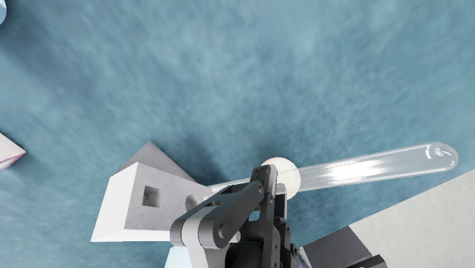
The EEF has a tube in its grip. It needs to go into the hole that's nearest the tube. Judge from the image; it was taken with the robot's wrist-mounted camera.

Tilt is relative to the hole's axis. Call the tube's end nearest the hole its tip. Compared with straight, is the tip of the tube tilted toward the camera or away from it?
The tip is tilted 3° away from the camera.
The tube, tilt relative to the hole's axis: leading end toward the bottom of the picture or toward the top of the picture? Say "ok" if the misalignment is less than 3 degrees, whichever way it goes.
Up
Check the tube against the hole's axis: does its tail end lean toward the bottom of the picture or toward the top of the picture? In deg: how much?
Down, 8 degrees
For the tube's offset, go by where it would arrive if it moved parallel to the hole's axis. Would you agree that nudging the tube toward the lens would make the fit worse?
No
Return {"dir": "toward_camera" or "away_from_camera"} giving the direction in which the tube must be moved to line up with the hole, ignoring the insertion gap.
{"dir": "toward_camera"}
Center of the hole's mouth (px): (193, 205)
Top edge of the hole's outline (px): (190, 194)
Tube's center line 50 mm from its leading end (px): (246, 188)
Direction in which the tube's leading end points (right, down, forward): [-0.86, 0.28, 0.43]
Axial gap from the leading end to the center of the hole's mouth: 14 mm
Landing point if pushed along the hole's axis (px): (199, 198)
